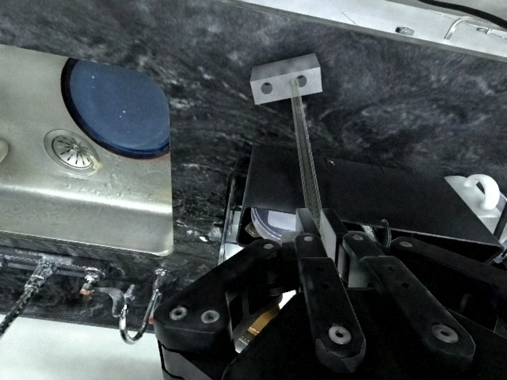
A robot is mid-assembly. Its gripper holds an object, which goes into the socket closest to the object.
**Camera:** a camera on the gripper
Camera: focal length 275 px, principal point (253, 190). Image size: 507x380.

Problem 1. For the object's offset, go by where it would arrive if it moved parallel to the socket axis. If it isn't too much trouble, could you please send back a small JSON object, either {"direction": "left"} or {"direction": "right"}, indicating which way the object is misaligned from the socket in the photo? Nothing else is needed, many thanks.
{"direction": "left"}

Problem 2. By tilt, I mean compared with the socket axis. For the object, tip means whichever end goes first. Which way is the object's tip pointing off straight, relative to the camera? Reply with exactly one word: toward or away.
toward

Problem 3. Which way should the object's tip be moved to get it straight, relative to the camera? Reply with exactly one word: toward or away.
away

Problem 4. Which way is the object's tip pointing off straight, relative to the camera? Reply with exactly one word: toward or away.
toward

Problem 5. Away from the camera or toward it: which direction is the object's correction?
Away from the camera.

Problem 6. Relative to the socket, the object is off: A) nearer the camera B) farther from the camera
A

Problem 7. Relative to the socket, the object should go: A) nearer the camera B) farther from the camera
B
